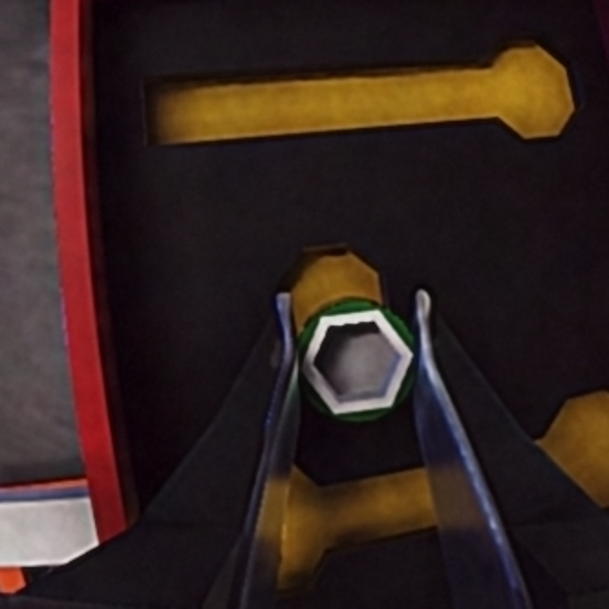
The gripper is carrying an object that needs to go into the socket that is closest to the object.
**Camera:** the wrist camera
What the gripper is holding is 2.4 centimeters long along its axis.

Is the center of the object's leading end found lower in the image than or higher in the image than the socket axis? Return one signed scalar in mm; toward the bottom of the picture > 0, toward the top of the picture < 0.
+10.3
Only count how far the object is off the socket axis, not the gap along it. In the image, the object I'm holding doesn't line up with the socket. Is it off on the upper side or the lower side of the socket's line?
lower
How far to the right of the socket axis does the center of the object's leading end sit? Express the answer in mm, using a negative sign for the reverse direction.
+2.7
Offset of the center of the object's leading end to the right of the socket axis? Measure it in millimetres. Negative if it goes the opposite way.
+2.7
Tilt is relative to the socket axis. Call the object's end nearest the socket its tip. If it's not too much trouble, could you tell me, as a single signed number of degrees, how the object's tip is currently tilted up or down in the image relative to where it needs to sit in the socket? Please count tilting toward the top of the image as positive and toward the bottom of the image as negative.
+5°
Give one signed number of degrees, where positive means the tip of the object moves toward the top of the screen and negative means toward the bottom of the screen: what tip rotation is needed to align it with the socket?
-5
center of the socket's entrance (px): (333, 300)
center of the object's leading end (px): (351, 348)
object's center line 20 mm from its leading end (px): (355, 359)
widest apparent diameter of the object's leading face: 106 px
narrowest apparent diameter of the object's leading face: 103 px
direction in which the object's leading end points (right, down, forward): [-0.08, 0.17, 0.98]
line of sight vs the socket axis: 11°
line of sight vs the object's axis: 6°
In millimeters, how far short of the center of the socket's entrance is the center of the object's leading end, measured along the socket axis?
Can't tell exactly from nearly end-on: about 1 to 18 mm. A look from the side would settle it.
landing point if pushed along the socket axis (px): (345, 348)
